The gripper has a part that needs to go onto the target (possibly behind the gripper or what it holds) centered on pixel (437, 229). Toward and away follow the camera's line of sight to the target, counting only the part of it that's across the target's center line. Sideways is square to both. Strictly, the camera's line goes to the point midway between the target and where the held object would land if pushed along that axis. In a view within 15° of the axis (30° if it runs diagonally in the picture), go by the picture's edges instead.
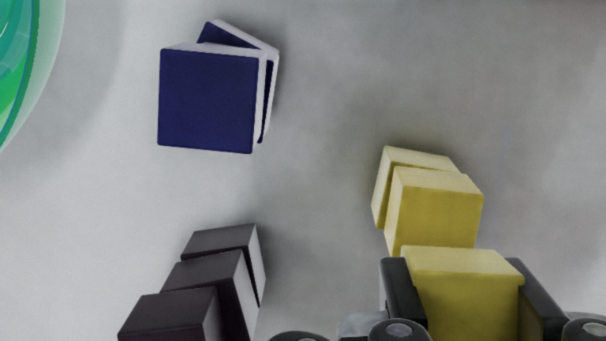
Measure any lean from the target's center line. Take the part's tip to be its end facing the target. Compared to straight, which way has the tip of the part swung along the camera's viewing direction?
Away from the camera
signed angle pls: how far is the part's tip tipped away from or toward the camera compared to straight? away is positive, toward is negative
+7°
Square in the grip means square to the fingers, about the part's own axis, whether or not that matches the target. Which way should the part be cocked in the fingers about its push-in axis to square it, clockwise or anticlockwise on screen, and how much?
anticlockwise, 3°
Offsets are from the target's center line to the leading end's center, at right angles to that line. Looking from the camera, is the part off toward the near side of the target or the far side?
Far side
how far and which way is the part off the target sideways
5.7 mm left
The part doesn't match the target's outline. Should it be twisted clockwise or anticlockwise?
clockwise
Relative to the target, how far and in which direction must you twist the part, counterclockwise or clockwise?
Twist it 4° clockwise.
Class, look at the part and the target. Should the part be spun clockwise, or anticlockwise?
clockwise
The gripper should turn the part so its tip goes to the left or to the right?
So the tip goes to the right.
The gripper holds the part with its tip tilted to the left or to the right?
The tip is tilted to the left.
